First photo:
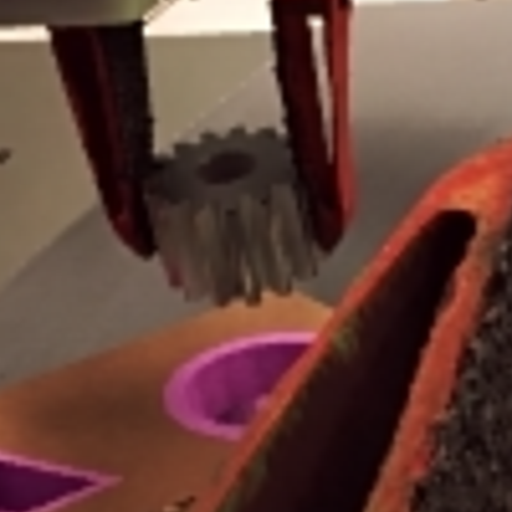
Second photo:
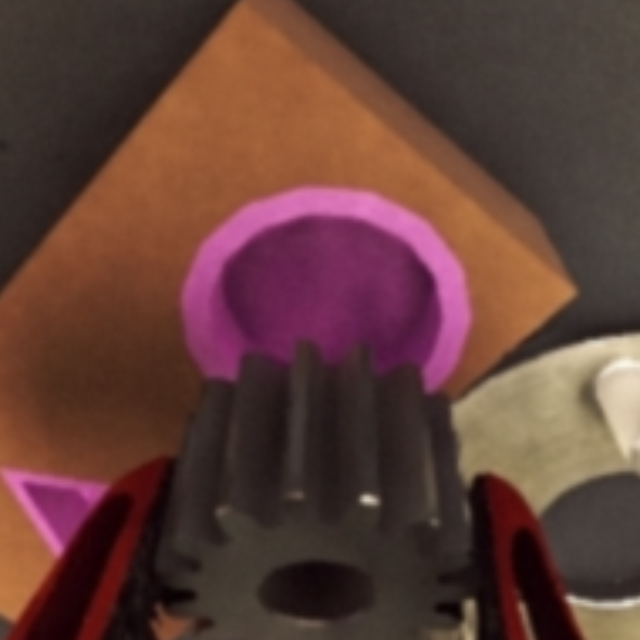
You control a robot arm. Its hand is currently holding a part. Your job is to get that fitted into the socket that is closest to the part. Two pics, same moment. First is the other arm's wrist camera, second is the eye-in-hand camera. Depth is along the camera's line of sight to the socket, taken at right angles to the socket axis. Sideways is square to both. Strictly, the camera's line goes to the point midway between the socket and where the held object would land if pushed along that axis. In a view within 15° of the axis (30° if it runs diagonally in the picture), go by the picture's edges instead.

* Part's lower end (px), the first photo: x=248, y=258
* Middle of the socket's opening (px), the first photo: x=271, y=381
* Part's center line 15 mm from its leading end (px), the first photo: x=234, y=205
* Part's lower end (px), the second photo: x=322, y=434
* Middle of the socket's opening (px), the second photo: x=325, y=319
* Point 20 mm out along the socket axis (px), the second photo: x=323, y=382
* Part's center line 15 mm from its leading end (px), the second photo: x=320, y=521
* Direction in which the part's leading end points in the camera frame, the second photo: [-0.01, -0.56, 0.83]
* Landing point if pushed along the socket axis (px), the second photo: x=327, y=319
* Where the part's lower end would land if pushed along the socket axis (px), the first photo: x=272, y=381
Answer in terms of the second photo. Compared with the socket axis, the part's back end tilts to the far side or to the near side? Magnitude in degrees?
11 deg to the far side
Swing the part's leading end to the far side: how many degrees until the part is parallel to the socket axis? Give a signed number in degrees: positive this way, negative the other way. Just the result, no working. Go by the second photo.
11
